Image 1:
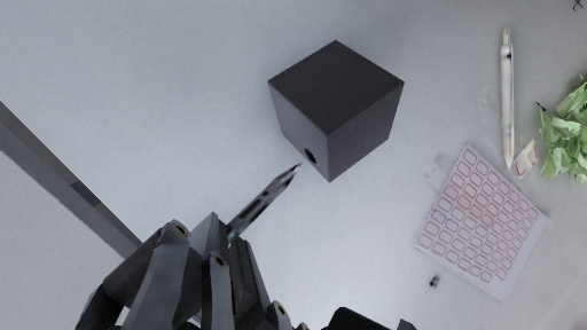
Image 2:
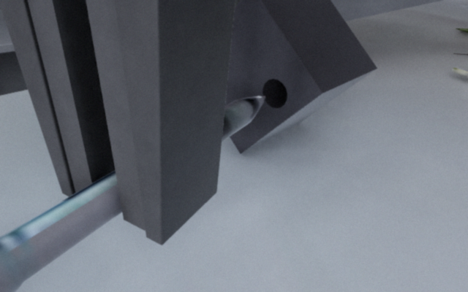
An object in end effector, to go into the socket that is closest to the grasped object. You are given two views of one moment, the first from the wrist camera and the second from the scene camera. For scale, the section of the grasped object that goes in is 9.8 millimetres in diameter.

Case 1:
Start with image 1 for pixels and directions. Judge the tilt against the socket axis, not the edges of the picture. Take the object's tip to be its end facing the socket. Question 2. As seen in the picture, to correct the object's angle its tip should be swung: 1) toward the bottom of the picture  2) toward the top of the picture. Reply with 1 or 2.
1
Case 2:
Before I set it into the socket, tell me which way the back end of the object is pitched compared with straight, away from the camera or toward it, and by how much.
Away from the camera by 4°
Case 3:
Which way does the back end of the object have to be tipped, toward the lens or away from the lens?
Toward the lens
